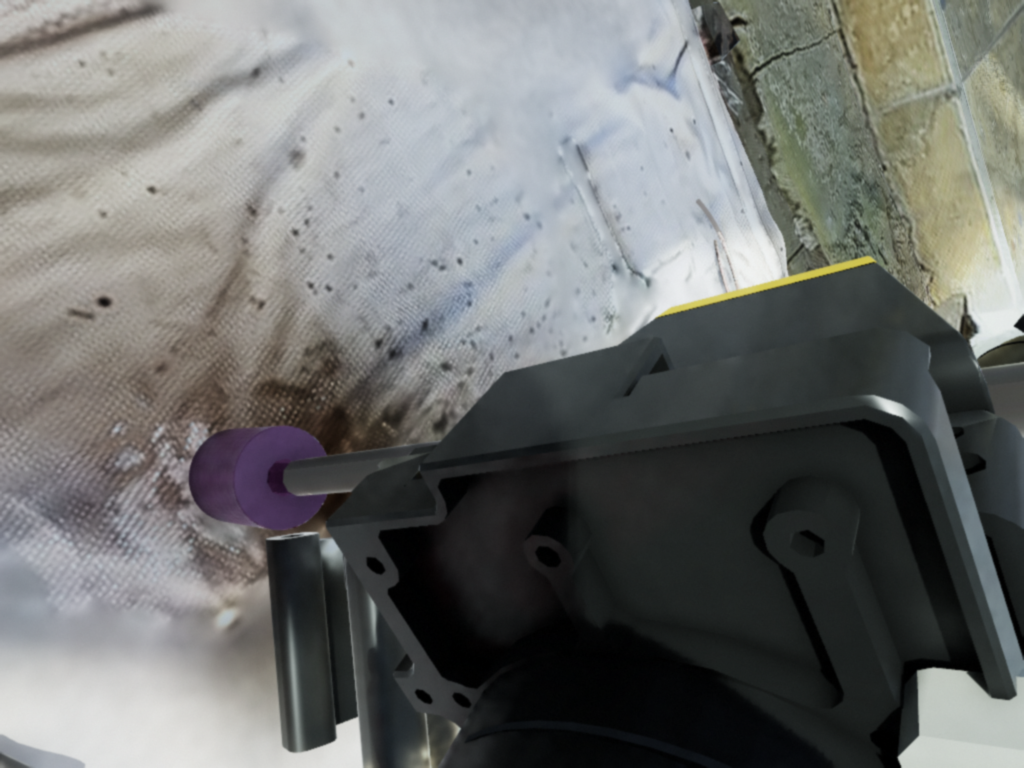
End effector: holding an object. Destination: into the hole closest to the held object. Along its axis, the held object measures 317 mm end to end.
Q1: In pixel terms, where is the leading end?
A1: [295, 477]
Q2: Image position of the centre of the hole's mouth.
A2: [284, 477]
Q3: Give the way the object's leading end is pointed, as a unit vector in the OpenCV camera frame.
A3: [-0.74, 0.13, 0.65]
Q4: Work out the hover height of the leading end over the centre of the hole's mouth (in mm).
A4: 14
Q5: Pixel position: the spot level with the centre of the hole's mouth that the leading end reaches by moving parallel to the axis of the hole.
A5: [276, 476]
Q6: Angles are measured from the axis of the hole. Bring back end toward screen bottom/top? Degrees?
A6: Toward screen bottom, 4°
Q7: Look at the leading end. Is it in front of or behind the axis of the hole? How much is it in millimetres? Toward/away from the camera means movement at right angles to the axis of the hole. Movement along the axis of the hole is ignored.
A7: 3 mm in front
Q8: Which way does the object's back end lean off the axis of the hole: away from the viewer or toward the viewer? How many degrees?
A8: 6 deg away
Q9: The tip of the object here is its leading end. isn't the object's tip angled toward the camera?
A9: yes
